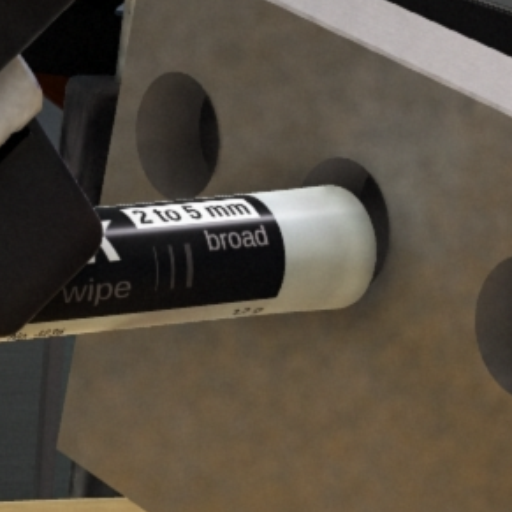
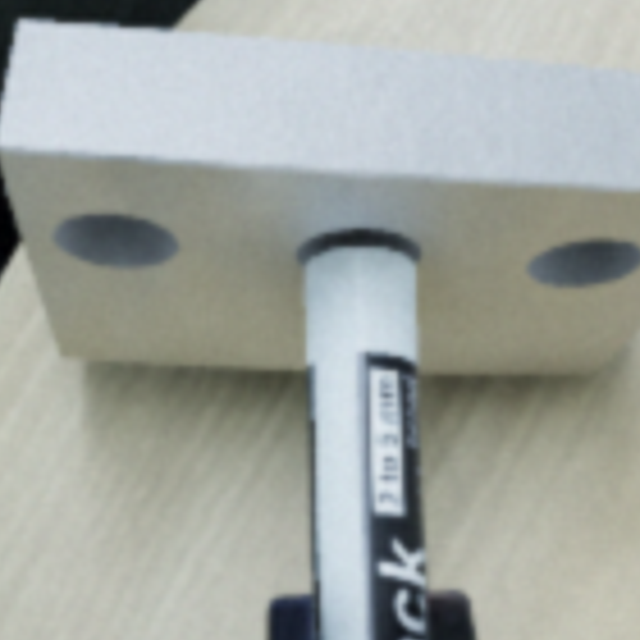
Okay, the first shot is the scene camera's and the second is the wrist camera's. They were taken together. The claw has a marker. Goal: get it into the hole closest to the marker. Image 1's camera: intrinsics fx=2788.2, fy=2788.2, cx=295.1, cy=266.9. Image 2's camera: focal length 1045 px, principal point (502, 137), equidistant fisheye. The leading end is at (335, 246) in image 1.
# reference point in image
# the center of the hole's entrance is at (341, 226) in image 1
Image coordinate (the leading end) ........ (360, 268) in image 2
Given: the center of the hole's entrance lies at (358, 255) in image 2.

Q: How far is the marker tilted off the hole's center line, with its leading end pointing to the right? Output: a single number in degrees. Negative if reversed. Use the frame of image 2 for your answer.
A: 1

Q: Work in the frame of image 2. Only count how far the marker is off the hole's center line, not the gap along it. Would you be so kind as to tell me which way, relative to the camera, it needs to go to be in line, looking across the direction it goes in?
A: Toward the camera

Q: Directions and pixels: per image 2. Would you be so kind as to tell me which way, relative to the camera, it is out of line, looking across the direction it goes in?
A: Away from the camera
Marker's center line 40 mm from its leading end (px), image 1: (124, 266)
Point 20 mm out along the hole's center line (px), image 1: (240, 236)
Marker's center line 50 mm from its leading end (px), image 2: (369, 570)
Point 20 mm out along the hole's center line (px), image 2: (362, 372)
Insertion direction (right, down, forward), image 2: [-0.08, -0.86, 0.50]
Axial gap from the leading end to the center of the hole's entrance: 0.10 cm
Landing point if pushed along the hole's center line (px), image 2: (360, 263)
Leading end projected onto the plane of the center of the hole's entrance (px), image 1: (340, 246)
